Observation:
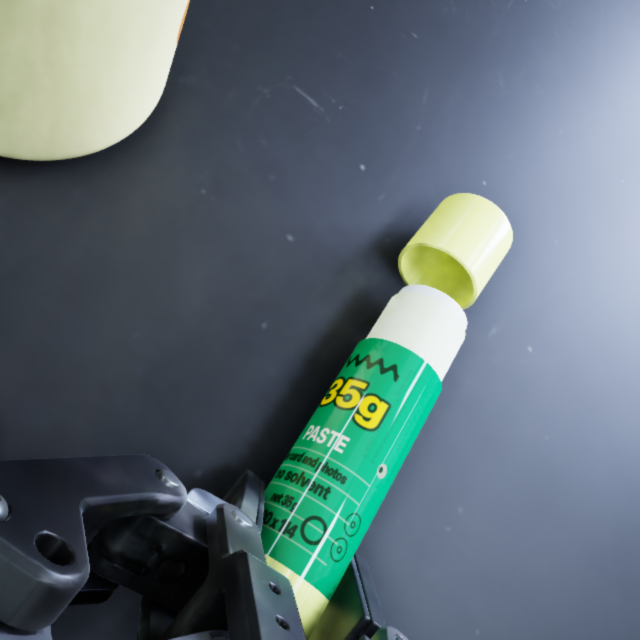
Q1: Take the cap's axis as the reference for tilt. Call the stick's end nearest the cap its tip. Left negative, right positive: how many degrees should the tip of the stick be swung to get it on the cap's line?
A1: 5°
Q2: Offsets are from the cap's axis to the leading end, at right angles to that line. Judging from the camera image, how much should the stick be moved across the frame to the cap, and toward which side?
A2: 5.2 mm toward the left
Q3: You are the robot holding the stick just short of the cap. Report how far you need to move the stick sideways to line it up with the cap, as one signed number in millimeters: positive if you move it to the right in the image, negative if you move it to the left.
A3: -5.2 mm
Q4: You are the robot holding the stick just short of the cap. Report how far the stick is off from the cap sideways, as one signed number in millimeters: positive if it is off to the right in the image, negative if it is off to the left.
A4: +5.2 mm
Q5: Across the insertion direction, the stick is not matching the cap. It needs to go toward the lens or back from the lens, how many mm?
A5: Back from the lens, 1.7 mm.
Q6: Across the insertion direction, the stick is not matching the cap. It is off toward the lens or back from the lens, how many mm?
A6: Toward the lens, 1.7 mm.
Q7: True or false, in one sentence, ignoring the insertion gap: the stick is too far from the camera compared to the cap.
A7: False, it is not too far from the camera.
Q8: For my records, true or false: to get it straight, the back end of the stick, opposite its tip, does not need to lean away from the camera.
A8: True
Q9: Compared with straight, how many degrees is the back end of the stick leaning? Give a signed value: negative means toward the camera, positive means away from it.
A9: +3°
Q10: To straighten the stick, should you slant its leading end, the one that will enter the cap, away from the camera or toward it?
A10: away
